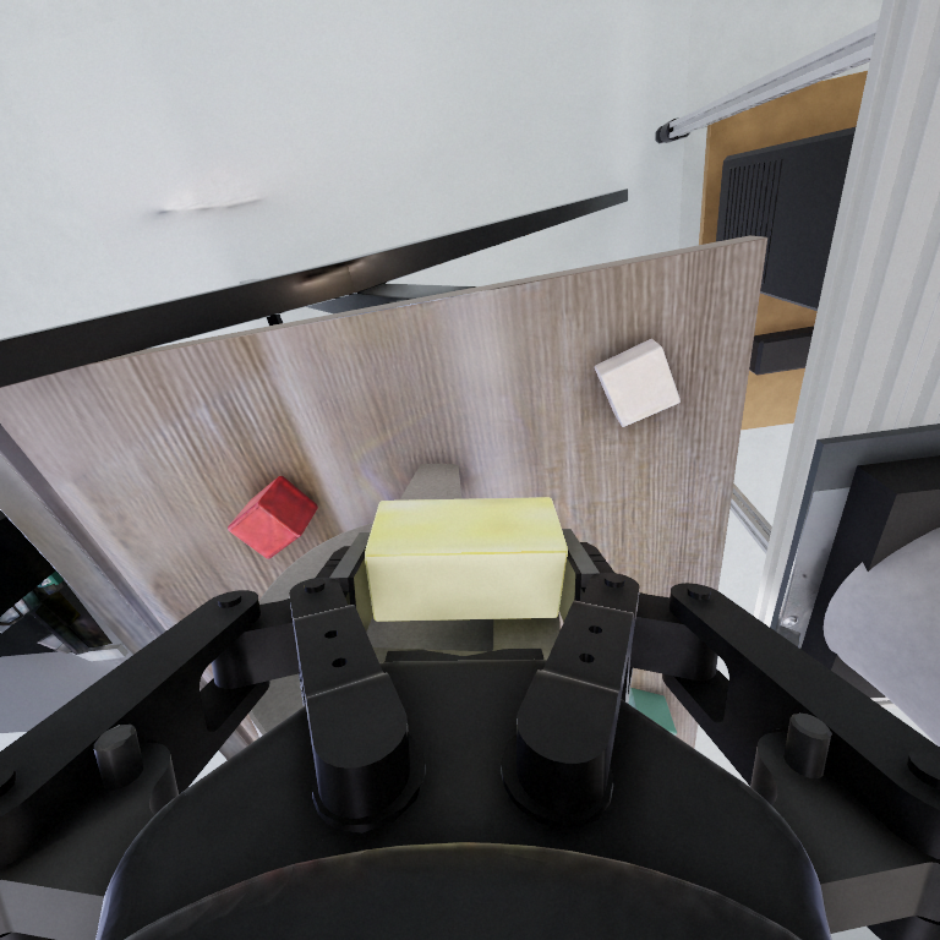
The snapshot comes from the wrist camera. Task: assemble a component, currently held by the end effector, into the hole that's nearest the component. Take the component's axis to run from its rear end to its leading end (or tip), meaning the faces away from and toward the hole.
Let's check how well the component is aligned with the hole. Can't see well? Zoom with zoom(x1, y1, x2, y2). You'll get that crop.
zoom(200, 330, 760, 890)
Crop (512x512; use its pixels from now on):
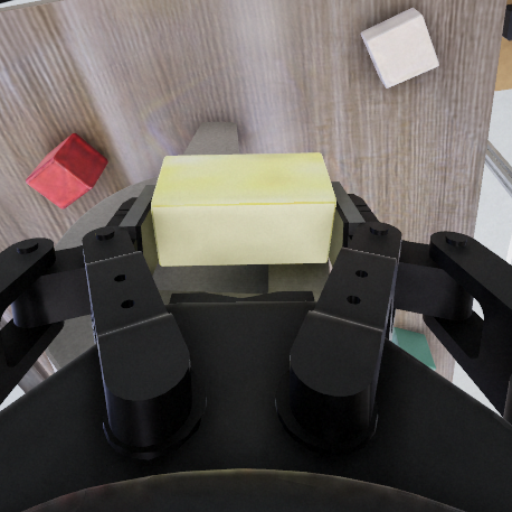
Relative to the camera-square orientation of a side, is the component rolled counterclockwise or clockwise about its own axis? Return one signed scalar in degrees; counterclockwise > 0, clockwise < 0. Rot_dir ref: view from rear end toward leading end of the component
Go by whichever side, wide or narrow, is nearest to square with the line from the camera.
-1
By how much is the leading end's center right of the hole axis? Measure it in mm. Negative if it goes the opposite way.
22.2
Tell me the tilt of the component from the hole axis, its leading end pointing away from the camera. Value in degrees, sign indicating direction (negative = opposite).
-1
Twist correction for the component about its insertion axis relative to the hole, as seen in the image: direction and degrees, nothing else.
clockwise 4°
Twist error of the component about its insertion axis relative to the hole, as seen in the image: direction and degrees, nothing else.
counterclockwise 4°
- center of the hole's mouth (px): (187, 253)
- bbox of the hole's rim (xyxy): [91, 220, 269, 294]
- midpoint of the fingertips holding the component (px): (243, 208)
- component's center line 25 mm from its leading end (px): (241, 185)
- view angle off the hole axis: 42°
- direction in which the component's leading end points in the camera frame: [0.02, 0.87, 0.50]
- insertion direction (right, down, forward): [0.02, 0.86, 0.51]
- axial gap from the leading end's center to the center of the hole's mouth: 7.9 mm
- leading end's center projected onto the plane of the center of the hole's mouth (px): (243, 251)
